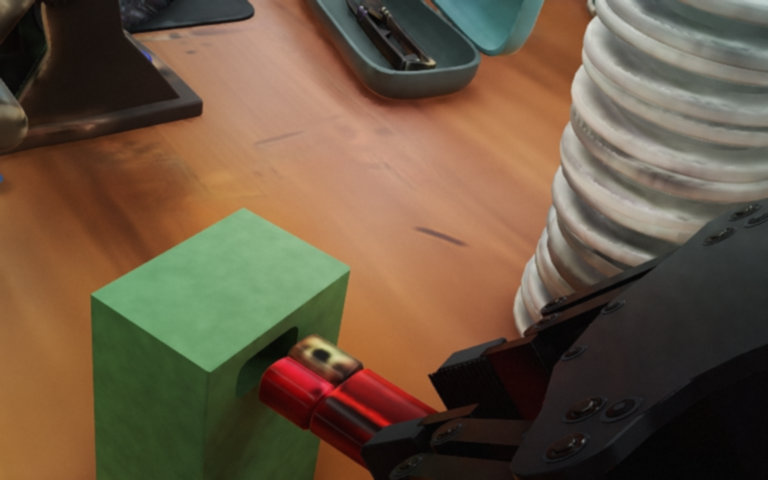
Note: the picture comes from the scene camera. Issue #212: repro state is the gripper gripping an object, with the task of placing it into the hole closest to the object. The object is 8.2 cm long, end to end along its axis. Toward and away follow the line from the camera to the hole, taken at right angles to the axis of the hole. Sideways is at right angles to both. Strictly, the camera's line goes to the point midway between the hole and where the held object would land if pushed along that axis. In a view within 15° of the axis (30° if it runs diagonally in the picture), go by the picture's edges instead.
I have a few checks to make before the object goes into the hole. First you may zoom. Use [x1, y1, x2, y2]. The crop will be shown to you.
[180, 270, 390, 480]
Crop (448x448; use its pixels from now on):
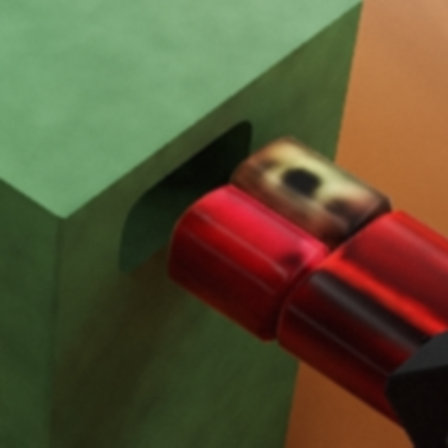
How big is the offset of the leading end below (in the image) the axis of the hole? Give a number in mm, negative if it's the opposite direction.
-1.6
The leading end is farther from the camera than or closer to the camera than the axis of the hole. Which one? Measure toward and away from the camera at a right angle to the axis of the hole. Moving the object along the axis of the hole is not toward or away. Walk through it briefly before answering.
Leading end at [222, 198], hole at [187, 194]
Gap along the axis ≈ 2.2 mm
Pushed straight in, it lands at [206, 188]
Its miss has a component of 13.2 px farther from the camera
Scale that way ≈ 3.81 px/mm
Offset = 13.2 / 3.81 = 3.5 mm
Answer: Farther
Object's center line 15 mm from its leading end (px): [329, 266]
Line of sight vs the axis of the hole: 65°
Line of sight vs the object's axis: 65°
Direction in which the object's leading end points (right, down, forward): [-0.81, -0.44, 0.39]
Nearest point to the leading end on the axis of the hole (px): [203, 203]
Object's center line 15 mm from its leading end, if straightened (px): [330, 265]
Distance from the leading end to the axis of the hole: 3.8 mm
